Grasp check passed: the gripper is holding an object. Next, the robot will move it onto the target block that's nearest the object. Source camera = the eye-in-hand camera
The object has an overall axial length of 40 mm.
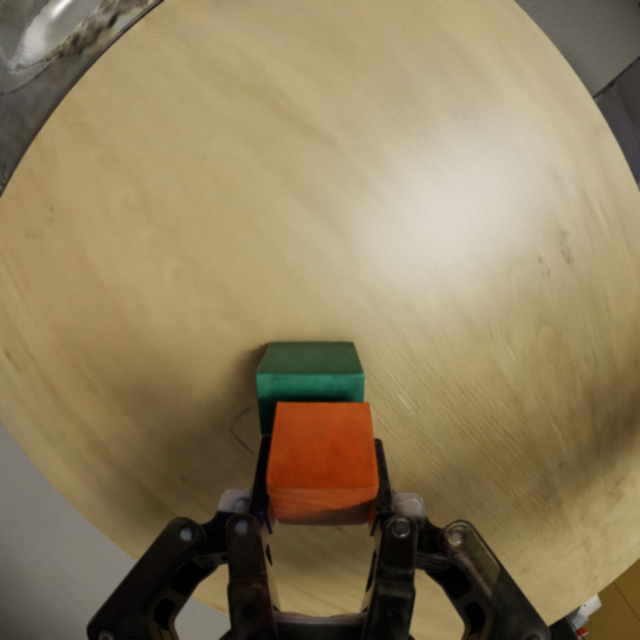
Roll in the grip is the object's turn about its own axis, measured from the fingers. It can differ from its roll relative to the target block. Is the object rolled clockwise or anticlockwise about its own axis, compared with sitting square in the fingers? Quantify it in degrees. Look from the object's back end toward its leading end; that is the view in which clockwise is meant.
1° anticlockwise
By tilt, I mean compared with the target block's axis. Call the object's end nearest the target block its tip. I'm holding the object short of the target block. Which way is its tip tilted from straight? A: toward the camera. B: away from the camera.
A
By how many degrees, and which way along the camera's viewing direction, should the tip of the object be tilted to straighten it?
19° away from the camera
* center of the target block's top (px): [310, 421]
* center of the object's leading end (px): [323, 430]
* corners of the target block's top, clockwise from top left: [254, 373], [365, 373], [360, 461], [263, 460]
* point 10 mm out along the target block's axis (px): [309, 433]
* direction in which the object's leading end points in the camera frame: [0.02, -0.54, 0.84]
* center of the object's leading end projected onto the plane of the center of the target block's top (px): [323, 421]
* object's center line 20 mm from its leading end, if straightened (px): [323, 456]
